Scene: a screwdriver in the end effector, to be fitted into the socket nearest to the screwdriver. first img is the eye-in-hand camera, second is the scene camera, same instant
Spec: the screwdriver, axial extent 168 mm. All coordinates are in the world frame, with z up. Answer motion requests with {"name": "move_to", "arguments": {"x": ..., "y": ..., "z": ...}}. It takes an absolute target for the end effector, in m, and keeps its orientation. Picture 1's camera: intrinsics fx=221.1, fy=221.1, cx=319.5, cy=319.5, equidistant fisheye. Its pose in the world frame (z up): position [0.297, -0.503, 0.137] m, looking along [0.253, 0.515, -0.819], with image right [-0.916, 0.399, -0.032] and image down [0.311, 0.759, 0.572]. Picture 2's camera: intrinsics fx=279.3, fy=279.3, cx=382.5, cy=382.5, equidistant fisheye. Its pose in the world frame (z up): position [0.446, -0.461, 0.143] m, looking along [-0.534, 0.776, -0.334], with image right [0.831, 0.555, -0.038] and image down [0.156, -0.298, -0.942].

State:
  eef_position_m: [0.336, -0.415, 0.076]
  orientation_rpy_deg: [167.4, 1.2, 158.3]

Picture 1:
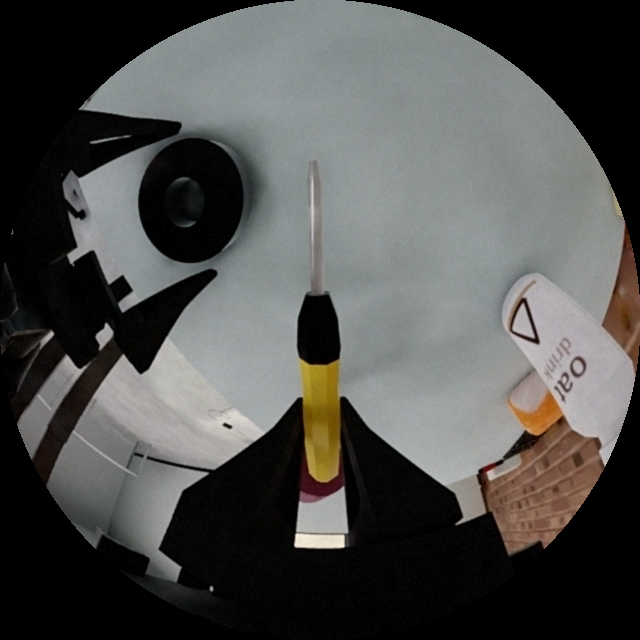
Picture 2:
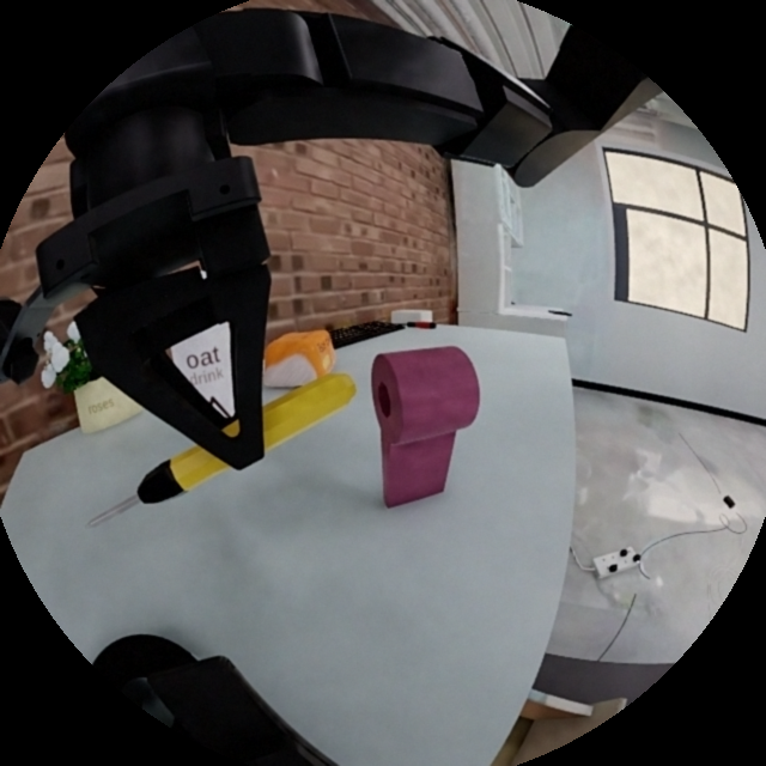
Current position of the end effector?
[0.336, -0.415, 0.076]
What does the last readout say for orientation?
[167.4, 1.2, 158.3]
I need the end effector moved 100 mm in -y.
{"name": "move_to", "arguments": {"x": 0.336, "y": -0.515, "z": 0.076}}
